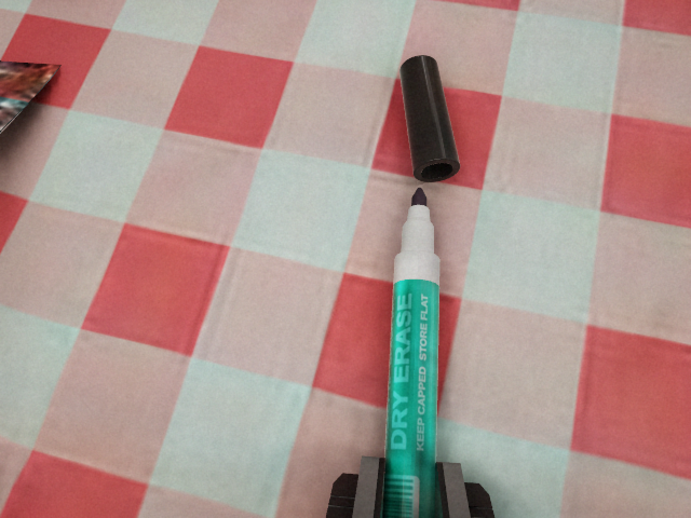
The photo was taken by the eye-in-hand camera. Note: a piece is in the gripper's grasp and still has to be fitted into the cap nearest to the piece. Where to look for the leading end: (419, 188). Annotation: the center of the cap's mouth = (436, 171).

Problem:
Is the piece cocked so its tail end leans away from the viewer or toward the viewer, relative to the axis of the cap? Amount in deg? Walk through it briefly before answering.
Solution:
If it were straight, the piece would be seen about 64° from end-on
It's seen about 61° from end-on
Its tail end leans 64 - 61 = 3° toward the viewer, so its leading end points away from the viewer
Answer: toward, 3°
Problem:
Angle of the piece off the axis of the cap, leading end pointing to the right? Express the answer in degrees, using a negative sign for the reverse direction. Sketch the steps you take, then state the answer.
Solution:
Leading end at (419, 188)
50 mm back along its center line: (414, 328)
If it were straight, that would be at (442, 329)
The difference has a component of 27.0 px to the left
At about 3.21 px/mm, that's 27.0 / 3.21 = 8.4 mm
Its tail end leans asin(8.4 / 50) = 10° that way, so its leading end points to the right
Answer: +10
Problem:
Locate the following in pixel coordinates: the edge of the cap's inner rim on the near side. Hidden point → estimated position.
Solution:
(435, 163)
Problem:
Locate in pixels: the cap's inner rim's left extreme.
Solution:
(421, 174)
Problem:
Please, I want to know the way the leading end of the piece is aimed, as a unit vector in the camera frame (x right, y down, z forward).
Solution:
[0.08, -0.92, 0.38]
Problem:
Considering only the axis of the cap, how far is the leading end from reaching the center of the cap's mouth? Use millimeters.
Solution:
5.4 mm
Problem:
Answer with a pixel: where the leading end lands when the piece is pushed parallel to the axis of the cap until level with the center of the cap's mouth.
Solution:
(417, 174)
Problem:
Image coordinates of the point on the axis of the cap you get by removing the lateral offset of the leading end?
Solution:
(439, 185)
